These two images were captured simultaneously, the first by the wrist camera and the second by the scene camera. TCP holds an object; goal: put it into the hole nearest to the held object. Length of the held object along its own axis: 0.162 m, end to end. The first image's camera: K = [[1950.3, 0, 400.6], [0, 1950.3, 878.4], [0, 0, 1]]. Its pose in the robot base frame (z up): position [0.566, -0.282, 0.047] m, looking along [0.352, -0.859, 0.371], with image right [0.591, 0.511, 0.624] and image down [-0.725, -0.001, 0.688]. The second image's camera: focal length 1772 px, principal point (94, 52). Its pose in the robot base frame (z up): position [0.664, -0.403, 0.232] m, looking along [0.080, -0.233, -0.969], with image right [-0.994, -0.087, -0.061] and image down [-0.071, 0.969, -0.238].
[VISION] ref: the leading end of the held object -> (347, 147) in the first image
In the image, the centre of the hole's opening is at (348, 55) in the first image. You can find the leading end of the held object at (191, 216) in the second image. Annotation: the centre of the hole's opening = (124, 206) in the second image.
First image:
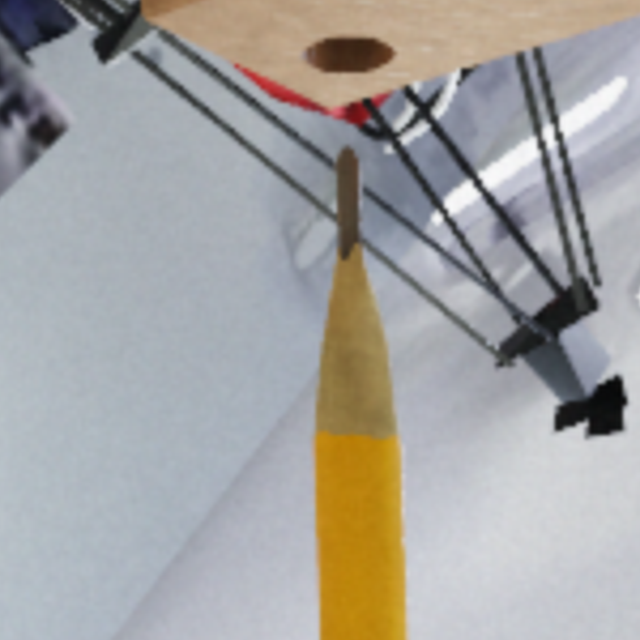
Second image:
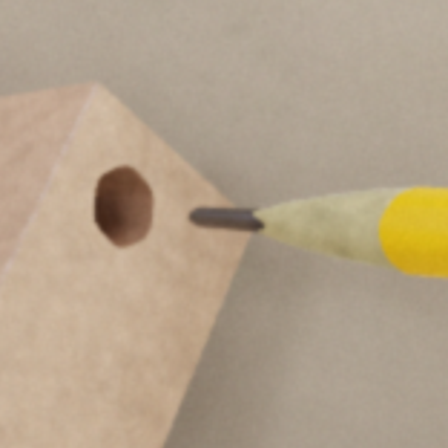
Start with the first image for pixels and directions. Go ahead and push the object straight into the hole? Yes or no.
No. Tilt the object's rear end 6° farther from the camera, pivoting on its leading end. Shift the object 1.7 mm farther from the camera. Then guide it straight in.
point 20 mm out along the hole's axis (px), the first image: (356, 287)
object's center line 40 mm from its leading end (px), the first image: (362, 607)
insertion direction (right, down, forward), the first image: [-0.03, -1.00, -0.02]
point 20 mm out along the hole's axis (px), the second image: (269, 193)
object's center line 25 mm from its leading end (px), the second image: (400, 229)
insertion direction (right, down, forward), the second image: [-0.65, 0.12, 0.75]
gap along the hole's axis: 8.5 mm
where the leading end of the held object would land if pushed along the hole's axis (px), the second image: (131, 220)
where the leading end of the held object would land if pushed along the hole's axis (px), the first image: (343, 47)

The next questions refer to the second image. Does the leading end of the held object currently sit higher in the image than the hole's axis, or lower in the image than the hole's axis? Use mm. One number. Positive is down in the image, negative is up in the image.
1.5
